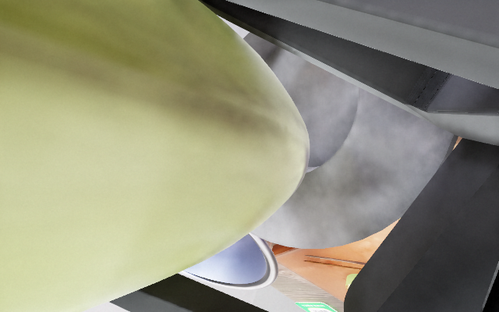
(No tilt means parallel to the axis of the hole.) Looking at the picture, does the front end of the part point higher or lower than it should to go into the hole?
lower
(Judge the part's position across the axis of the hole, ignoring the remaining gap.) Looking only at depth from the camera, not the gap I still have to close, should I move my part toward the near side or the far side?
Toward the near side.
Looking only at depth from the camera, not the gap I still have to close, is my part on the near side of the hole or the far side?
It's on the far side.
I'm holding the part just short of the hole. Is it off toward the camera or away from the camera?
It's off away from the camera.
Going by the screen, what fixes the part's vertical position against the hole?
Bring it higher
